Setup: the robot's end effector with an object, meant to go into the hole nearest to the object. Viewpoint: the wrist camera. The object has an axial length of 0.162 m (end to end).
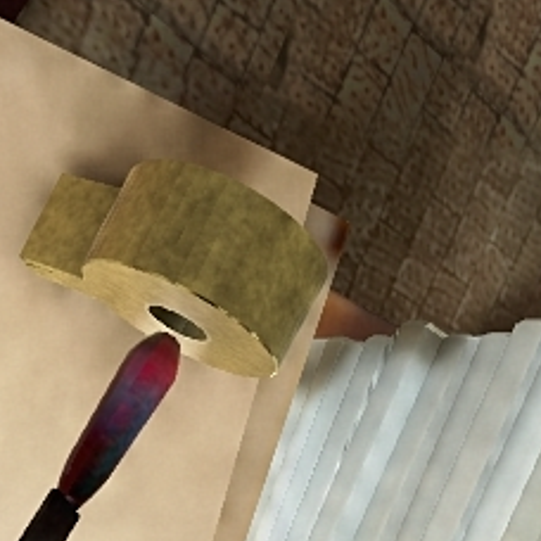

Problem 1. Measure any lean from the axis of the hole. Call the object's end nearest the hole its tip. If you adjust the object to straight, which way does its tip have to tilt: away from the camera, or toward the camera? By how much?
Toward the camera, 23.2 degrees
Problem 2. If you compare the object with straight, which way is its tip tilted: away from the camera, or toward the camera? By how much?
Away from the camera, 23.2 degrees
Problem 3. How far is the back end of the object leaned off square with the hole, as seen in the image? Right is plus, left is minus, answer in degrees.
-3.5°
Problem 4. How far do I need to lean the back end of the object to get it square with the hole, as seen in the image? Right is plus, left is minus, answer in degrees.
3.5°
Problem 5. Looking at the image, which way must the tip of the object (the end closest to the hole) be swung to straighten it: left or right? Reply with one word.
left
